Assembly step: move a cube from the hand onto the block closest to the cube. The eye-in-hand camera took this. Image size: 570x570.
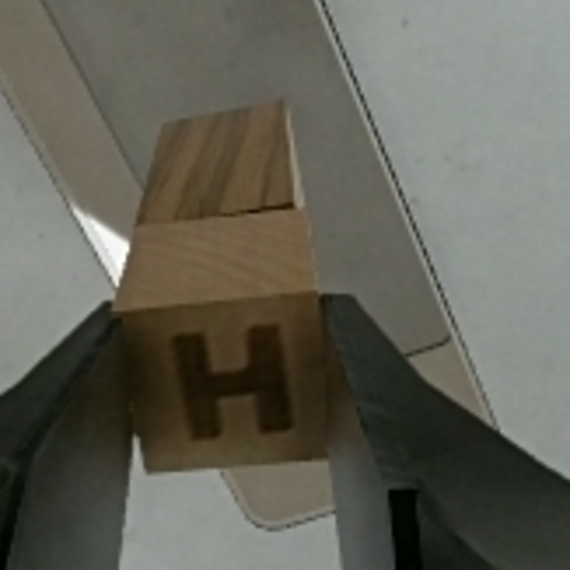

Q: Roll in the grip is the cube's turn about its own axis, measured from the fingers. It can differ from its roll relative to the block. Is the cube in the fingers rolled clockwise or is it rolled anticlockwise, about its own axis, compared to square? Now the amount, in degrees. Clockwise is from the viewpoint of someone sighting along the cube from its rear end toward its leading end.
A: anticlockwise, 5.7 degrees

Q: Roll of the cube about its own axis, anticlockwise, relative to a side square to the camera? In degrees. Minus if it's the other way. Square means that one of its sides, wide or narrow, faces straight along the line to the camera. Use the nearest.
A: 9.6

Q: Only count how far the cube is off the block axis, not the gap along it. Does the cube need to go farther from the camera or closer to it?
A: Farther from the camera, by 1.6 mm.

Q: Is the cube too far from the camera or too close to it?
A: Too close to the camera, by 1.6 mm.

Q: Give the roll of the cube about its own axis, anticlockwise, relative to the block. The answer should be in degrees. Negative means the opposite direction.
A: -4.0

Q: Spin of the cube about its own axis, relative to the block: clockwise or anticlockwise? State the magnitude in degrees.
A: clockwise, 4.0 degrees

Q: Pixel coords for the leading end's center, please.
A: (230,292)

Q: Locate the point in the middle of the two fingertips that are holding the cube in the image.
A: (224,285)

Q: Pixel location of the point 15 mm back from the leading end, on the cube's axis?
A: (228,336)

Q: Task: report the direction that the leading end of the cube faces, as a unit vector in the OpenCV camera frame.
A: [0.06, -0.43, 0.90]

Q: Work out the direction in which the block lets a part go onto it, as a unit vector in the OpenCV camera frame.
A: [0.07, -0.44, 0.89]

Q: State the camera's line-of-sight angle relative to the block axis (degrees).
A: 29.2 degrees

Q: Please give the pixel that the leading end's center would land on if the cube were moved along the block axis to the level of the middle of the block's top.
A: (230,280)

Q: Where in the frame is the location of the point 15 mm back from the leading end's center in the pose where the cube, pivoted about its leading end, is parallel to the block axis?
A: (228,338)

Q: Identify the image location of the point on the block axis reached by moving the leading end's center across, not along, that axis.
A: (228,300)
